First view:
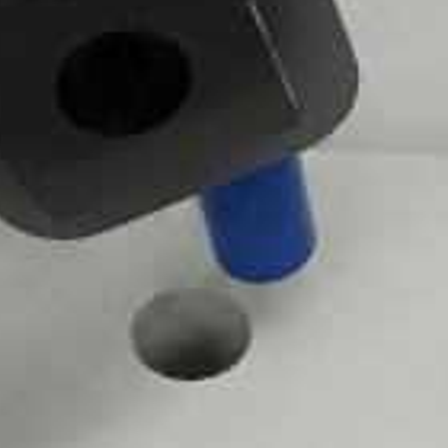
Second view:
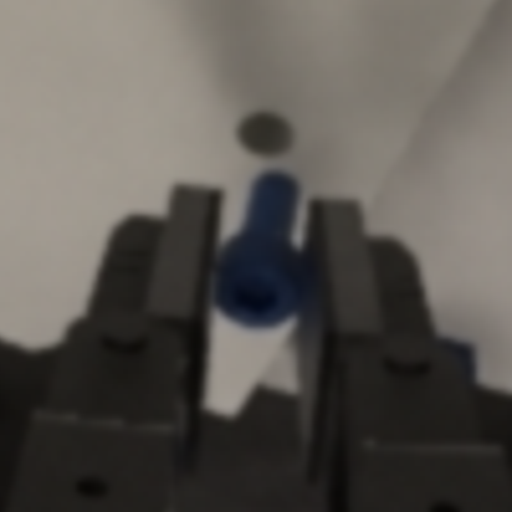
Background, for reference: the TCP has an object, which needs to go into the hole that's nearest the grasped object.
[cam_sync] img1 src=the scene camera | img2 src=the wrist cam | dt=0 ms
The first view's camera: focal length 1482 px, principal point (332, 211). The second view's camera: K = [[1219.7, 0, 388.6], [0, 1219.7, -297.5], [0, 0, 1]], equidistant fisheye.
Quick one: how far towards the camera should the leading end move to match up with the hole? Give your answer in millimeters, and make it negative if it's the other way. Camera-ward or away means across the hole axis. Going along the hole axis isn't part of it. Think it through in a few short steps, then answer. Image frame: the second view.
The second view: leading end at (276, 190), hole at (266, 136)
The first view: leading end at (266, 245), hole at (191, 330)
Let g be the gap along the axis, d the offset away from the second view's camera, and s the offset to the right in the second view
s ≈ 2.8 mm
In the second view it looks 8.1 mm out along the axis: 0.67 g + 0.74 d - 0.01 s = 8.1
In the first view it looks 5.7 mm across the axis (right is positive): 0.99 d - 0.13 s = 5.7
Solving: g = 5.4 mm, d = 6.1 mm
=> 6.1
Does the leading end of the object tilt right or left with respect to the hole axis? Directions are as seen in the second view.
right
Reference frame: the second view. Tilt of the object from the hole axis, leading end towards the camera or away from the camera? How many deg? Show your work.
If it were straight, the object would be seen about 45° from end-on
It's seen about 34° from end-on
Its back end leans 45 - 34 = 11° towards the camera, so its leading end points away from the camera
=> 11 deg away
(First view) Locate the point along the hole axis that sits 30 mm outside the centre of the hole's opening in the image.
(182, 19)
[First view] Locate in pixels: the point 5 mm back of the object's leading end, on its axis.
(255, 203)
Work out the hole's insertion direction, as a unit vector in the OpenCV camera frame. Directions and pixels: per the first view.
[-0.05, 0.69, 0.73]
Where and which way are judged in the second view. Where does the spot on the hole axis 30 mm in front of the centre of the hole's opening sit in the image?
(242, 279)
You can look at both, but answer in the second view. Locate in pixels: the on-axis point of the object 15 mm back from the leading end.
(265, 246)
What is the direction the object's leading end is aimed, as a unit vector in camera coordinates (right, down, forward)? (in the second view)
[0.03, -0.18, 0.98]
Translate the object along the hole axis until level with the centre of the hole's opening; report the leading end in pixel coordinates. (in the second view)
(279, 167)
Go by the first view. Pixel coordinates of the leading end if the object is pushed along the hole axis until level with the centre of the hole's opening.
(264, 291)
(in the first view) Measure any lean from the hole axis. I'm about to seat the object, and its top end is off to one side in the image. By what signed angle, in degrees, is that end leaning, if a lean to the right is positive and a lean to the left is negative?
-10°
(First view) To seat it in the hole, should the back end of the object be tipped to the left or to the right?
right
